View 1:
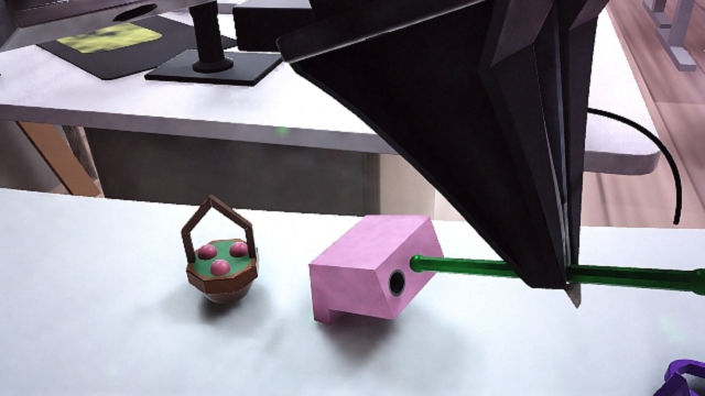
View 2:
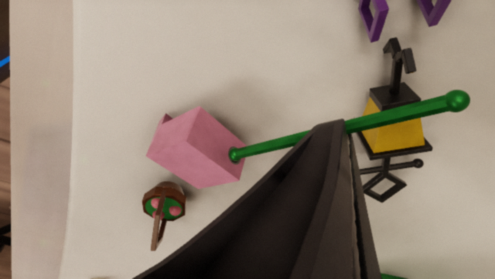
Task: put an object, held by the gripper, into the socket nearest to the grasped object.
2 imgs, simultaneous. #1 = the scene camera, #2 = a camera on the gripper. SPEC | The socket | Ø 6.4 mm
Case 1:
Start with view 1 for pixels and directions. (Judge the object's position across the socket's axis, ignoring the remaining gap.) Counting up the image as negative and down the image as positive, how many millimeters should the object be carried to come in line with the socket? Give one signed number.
+6 mm
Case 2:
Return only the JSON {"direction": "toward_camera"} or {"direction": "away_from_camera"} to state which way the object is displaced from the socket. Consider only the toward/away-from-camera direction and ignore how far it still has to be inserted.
{"direction": "away_from_camera"}
